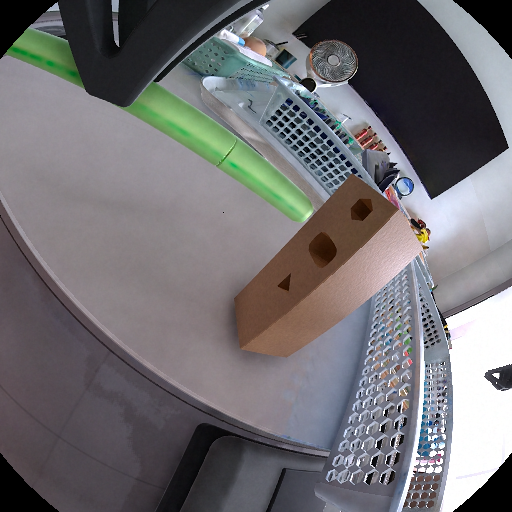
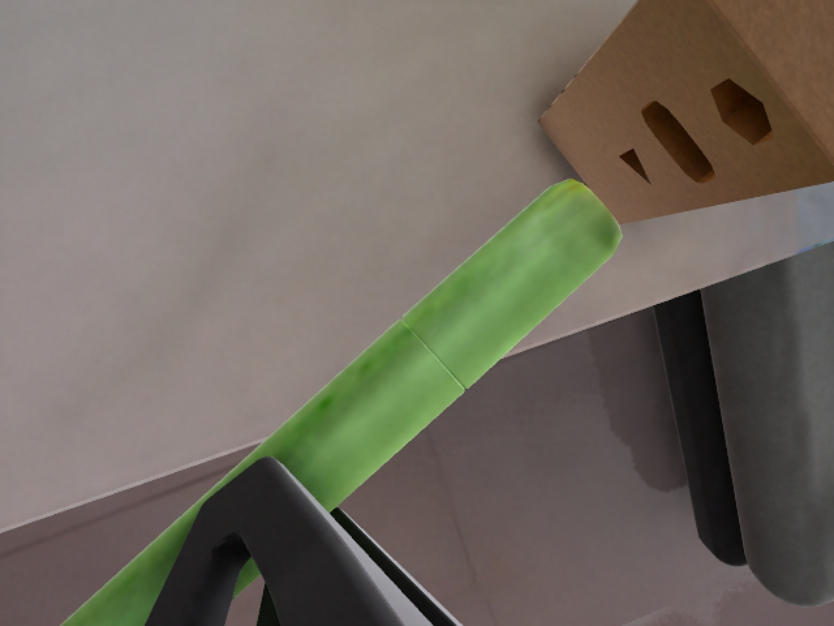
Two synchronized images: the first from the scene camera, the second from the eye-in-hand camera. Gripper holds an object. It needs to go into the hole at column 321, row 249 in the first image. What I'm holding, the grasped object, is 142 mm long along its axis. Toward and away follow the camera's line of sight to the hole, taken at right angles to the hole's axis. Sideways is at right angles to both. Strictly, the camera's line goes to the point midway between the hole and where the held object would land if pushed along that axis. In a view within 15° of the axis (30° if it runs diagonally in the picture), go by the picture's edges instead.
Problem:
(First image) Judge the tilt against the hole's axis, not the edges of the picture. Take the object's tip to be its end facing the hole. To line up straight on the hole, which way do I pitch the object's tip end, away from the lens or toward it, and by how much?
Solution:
Toward the lens, 3°
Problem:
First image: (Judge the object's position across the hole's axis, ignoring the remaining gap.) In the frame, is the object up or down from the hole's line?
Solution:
It's up from the line in the frame.
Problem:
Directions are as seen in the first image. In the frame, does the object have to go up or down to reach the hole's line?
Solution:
It has to go down in the frame.
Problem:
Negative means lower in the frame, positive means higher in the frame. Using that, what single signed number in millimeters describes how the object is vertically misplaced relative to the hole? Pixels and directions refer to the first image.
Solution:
+9 mm
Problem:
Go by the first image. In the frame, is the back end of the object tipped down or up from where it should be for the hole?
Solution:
up
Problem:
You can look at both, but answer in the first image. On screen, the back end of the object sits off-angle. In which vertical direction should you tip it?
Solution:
Down
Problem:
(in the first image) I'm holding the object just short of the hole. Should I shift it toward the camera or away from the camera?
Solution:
I should shift it away from the camera.
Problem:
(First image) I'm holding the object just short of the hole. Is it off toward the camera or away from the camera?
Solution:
It's off toward the camera.
